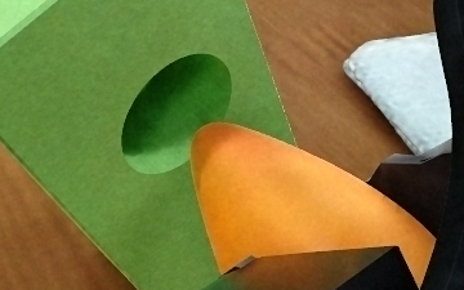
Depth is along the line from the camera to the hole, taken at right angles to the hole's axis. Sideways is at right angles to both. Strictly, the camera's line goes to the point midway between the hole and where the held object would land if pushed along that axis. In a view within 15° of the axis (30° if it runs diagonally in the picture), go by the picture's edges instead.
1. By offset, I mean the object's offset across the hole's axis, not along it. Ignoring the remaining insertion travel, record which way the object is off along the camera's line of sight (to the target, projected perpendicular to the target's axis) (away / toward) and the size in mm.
Away, 3.1 mm

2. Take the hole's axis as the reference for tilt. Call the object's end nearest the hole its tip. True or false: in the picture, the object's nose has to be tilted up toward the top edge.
False

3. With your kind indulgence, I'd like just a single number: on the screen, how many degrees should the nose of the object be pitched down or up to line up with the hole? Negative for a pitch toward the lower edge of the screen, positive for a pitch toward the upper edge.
-8°
